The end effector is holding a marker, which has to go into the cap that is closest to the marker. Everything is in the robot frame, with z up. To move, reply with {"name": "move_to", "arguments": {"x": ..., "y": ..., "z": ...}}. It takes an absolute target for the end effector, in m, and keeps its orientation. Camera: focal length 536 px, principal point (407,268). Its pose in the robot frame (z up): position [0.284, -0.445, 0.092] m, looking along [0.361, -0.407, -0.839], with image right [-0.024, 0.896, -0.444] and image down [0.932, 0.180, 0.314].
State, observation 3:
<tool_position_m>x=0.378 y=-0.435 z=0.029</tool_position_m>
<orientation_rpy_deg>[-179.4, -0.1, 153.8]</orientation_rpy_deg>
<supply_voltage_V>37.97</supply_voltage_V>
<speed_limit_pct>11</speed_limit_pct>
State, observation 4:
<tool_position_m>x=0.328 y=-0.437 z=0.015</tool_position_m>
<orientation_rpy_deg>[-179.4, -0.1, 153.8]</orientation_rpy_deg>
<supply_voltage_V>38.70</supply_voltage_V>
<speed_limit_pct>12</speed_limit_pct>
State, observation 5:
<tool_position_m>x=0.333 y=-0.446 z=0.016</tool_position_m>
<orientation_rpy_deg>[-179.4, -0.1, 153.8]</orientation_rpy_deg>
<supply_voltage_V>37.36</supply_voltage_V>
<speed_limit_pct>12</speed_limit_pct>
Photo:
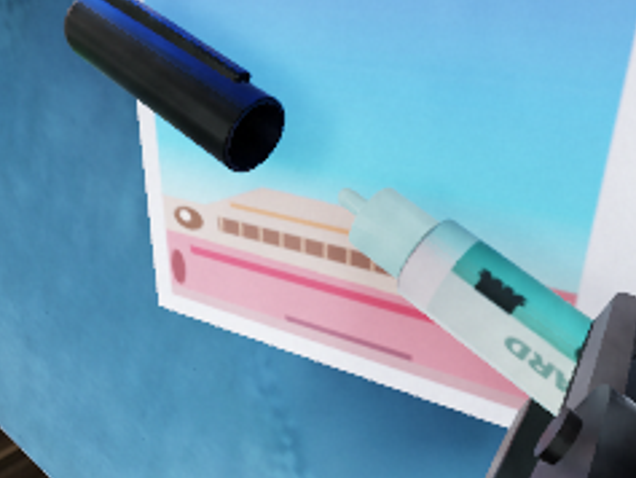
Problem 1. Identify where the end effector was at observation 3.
x=0.378 y=-0.435 z=0.029
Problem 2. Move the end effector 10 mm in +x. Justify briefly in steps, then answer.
Now at x=0.333 y=-0.446 z=0.016
Move by x=0.010 y=0.000 z=0.000
x: 0.333 + 0.010 = 0.343
y: -0.446 + 0.000 = -0.446
z: 0.016 + 0.000 = 0.016
Answer: {"name": "move_to", "arguments": {"x": 0.343, "y": -0.446, "z": 0.016}}
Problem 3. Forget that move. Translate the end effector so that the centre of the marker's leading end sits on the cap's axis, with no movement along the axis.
{"name": "move_to", "arguments": {"x": 0.333, "y": -0.446, "z": 0.016}}
